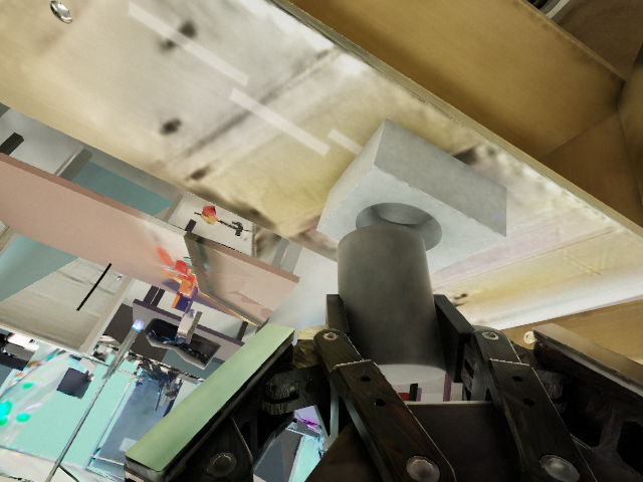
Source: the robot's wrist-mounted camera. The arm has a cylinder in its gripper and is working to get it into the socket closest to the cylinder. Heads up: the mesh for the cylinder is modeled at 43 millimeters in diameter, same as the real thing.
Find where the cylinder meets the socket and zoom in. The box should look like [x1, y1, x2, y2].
[240, 160, 500, 420]
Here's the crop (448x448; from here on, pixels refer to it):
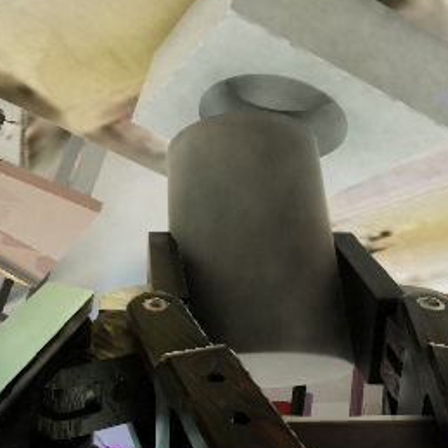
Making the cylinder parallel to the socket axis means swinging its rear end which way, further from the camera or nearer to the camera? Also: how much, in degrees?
1° nearer
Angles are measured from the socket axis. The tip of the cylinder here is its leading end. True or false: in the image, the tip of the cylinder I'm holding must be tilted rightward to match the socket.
True
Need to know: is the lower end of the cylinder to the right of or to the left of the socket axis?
Left
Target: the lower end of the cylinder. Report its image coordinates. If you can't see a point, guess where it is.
(240, 150)
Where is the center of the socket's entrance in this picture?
(270, 122)
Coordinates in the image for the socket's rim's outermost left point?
(198, 107)
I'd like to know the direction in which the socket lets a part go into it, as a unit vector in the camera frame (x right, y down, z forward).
[0.27, -0.82, 0.51]
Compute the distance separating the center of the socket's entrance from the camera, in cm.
18.5 cm
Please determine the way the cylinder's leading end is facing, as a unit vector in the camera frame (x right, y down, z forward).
[0.01, -0.85, 0.52]
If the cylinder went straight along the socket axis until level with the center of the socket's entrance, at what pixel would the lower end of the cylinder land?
(247, 119)
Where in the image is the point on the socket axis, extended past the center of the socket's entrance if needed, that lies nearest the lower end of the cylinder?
(264, 153)
